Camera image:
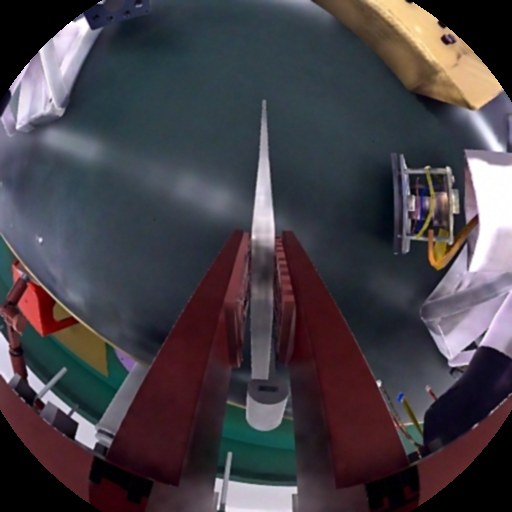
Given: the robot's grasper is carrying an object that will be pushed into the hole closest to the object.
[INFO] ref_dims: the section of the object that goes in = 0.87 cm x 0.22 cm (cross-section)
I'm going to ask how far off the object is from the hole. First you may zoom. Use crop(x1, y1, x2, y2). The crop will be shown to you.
crop(220, 320, 320, 420)
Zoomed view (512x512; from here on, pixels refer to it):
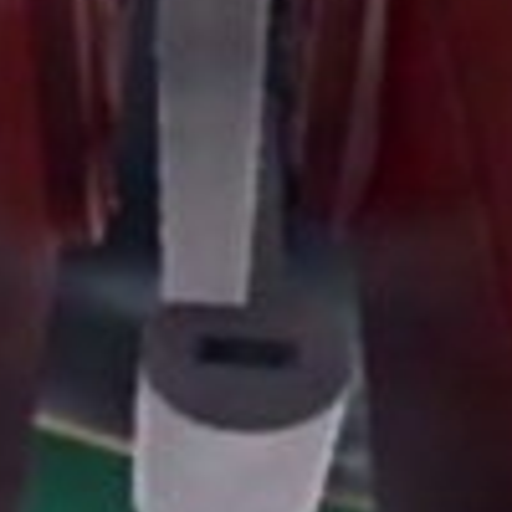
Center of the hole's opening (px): (247, 352)
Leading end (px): (204, 295)
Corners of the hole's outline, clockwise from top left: (202, 336), (293, 342), (293, 367), (199, 361)
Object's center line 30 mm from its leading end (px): (213, 76)
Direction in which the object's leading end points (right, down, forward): [-0.02, 0.96, 0.28]
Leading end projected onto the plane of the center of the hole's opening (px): (197, 367)
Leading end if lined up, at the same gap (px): (257, 280)
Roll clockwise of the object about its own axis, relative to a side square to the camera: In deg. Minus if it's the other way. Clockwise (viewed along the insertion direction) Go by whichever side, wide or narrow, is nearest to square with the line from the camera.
1
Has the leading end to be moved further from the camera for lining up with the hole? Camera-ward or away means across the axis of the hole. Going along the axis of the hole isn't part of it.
Yes
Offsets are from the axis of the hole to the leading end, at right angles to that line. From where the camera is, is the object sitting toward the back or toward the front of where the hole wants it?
front
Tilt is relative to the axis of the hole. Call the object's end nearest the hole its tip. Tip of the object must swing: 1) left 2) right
1
